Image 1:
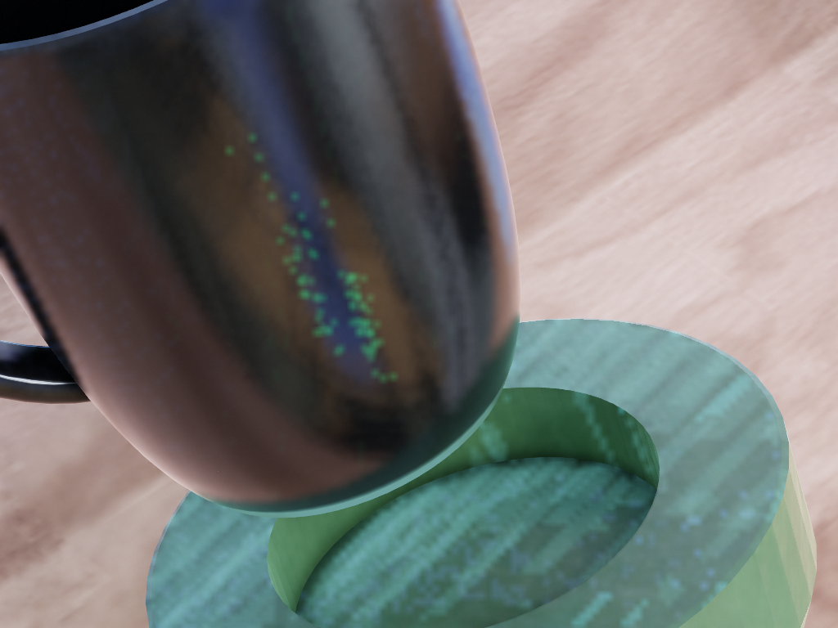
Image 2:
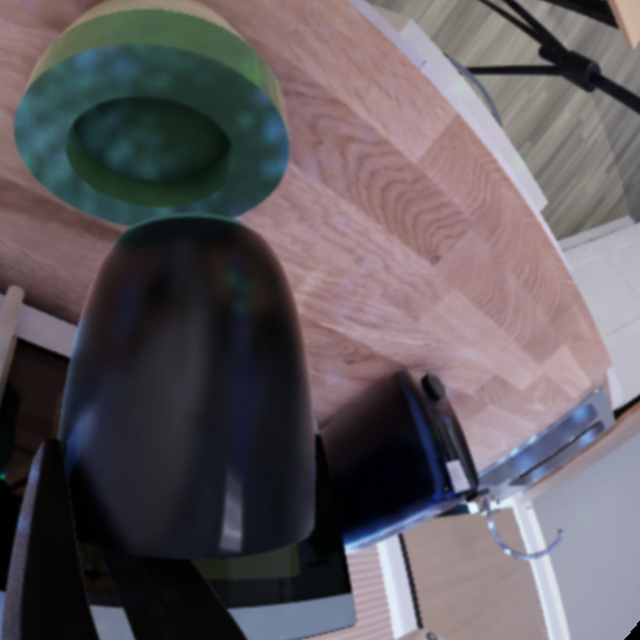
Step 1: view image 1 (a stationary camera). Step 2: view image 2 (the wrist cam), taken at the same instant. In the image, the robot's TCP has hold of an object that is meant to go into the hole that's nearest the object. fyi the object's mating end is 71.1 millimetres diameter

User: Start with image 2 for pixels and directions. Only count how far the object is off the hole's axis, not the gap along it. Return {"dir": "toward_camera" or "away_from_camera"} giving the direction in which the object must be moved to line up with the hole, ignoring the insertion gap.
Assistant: {"dir": "toward_camera"}
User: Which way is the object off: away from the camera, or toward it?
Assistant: away
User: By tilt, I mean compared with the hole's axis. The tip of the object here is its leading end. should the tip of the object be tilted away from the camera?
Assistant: yes
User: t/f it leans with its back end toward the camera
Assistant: false
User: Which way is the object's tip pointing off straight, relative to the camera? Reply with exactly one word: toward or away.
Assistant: toward
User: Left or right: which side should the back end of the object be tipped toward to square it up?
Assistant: Left
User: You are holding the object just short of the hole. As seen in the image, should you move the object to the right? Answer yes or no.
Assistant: No
